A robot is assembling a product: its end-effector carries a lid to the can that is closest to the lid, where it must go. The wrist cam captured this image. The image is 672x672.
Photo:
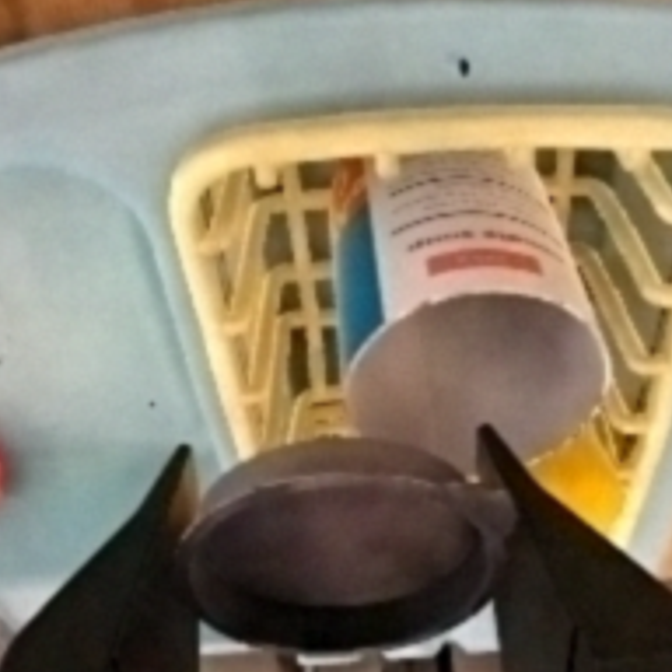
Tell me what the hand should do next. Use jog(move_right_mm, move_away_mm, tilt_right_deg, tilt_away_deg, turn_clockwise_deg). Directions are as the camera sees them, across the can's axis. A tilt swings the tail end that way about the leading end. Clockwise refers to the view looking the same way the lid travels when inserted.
jog(33.4, -0.7, 0, 0, 0)
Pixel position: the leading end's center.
(338, 532)
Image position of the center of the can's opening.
(478, 393)
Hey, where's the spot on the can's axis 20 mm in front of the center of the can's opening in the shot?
(491, 461)
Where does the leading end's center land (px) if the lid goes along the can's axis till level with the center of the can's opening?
(333, 413)
